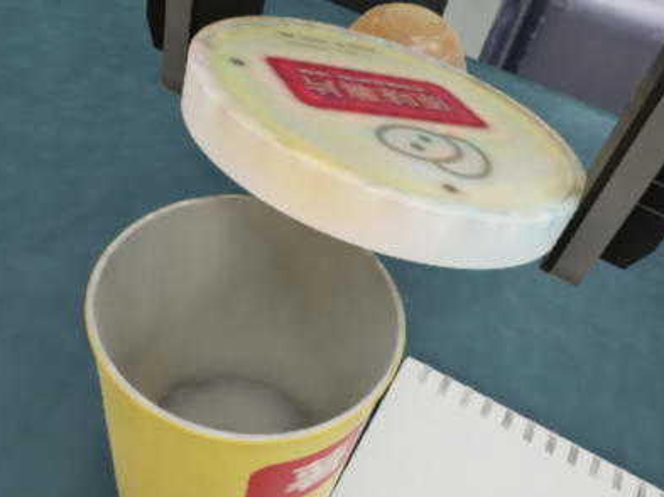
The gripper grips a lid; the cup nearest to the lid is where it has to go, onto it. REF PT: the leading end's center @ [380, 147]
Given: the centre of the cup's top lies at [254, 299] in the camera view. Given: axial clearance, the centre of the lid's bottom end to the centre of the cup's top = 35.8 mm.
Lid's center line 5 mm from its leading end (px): [389, 121]
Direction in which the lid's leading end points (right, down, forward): [-0.29, 0.72, 0.63]
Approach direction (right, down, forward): [-0.20, 0.61, 0.77]
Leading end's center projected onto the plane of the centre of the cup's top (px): [338, 278]
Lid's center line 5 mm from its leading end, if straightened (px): [387, 123]

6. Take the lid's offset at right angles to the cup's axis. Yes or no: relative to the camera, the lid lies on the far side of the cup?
Yes

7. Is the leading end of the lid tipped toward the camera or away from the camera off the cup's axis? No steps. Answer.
Toward

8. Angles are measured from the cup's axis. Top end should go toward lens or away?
toward

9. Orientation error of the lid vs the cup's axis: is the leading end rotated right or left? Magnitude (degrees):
Left, 4°

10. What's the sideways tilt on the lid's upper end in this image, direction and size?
Right, 4°
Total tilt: 12°
